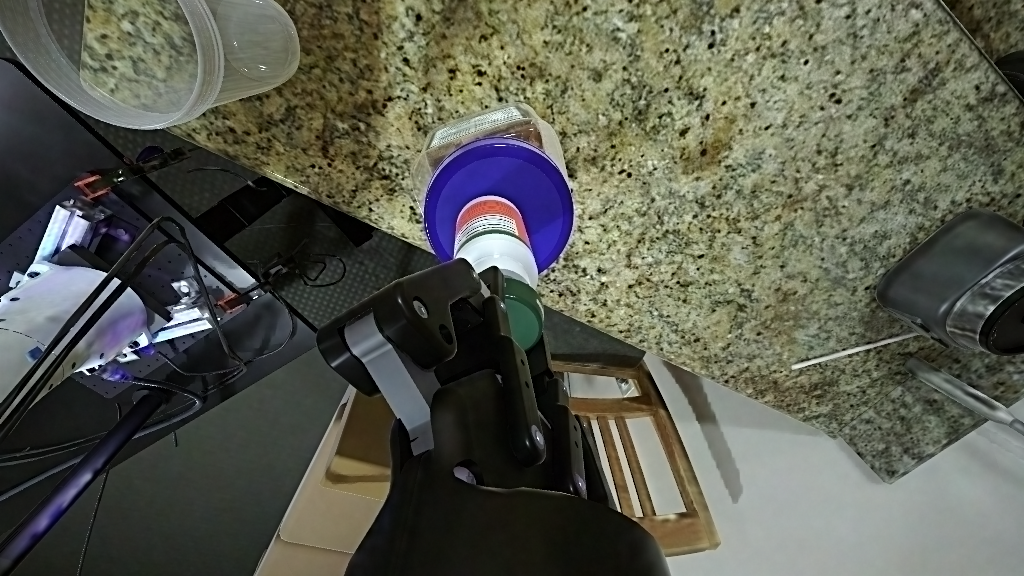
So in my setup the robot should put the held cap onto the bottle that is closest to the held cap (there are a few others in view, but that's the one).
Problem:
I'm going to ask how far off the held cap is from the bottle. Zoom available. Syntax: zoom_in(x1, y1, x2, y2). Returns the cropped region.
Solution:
zoom_in(410, 200, 570, 360)
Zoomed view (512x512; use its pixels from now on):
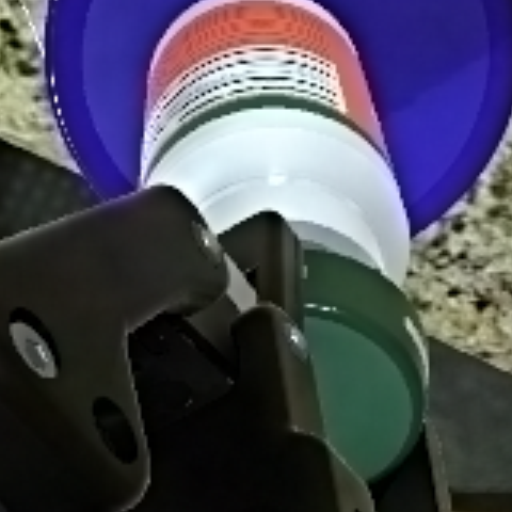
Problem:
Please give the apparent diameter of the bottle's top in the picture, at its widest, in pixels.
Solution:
225
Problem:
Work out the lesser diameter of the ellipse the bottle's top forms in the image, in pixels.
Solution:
190
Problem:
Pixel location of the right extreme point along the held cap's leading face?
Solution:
(427, 348)
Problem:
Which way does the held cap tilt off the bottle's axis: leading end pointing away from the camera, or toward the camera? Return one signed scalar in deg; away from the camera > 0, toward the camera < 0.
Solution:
-1
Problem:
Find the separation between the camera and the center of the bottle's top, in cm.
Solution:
21.6 cm
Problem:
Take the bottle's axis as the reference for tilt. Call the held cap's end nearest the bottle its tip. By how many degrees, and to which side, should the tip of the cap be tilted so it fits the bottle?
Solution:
10° to the left
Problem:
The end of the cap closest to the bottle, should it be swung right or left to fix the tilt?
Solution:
It should be swung left.
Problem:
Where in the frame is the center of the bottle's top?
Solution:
(281, 318)
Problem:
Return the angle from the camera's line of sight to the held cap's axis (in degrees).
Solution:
36
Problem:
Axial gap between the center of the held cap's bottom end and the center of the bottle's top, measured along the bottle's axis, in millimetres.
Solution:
10 mm
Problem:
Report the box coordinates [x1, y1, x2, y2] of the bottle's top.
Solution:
[167, 219, 392, 410]
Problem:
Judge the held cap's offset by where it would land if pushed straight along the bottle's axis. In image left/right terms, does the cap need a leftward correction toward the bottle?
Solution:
Yes
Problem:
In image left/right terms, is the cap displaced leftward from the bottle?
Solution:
No
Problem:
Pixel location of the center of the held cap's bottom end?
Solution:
(308, 350)
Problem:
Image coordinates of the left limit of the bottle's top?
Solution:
(168, 332)
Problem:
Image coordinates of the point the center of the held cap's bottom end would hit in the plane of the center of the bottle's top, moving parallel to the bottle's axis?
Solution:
(303, 316)
